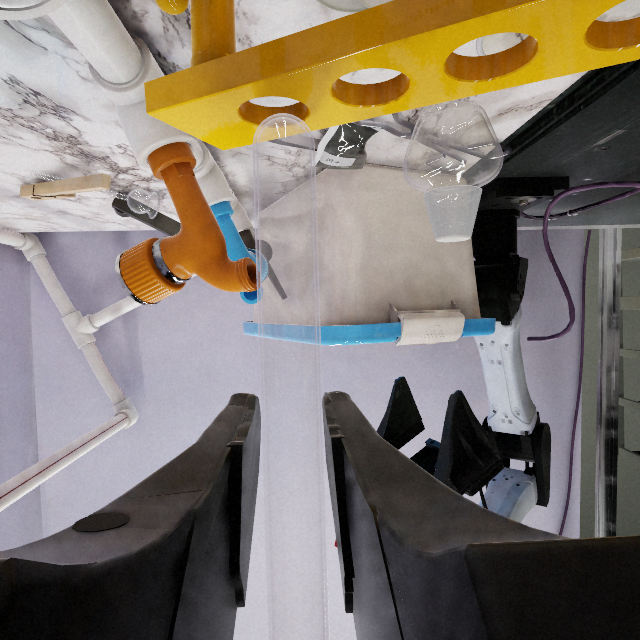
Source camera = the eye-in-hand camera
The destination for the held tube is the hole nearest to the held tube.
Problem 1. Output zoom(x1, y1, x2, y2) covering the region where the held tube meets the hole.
zoom(130, 50, 440, 360)
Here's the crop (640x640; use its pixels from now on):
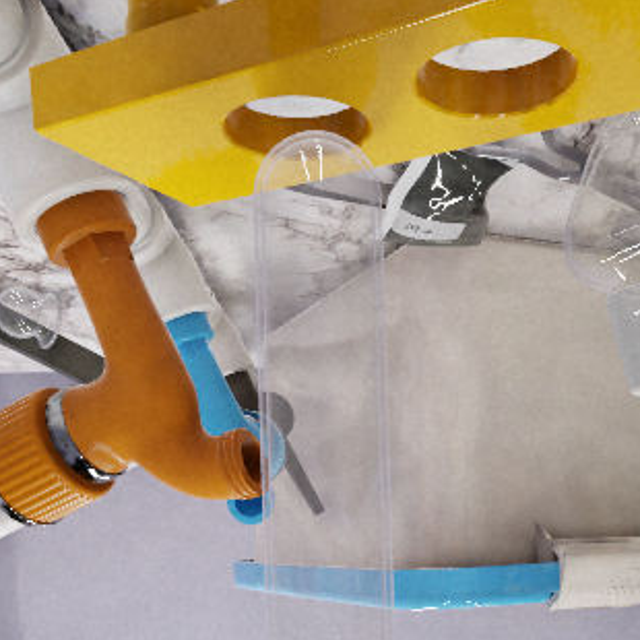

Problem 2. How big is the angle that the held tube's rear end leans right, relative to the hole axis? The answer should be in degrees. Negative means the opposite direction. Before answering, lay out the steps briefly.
Leading end at (315, 136)
50 mm back along its center line: (325, 464)
If it were straight, that would be at (325, 464)
The difference has a component of 0.3 px right
At about 6.54 px/mm, that's 0.3 / 6.54 = 0.0 mm
Its rear end leans asin(0.0 / 50) = 0° that way
Final answer: 0

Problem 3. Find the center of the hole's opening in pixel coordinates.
(297, 130)

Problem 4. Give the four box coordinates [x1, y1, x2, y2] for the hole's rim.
[223, 96, 368, 159]

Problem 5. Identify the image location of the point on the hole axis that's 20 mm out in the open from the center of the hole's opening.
(301, 262)

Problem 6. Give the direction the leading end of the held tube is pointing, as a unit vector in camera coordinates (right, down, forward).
[-0.03, -1.00, -0.01]

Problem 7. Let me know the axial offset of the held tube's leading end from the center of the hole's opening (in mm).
0.9 mm

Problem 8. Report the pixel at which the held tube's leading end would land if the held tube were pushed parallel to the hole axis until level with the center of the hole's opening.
(315, 130)
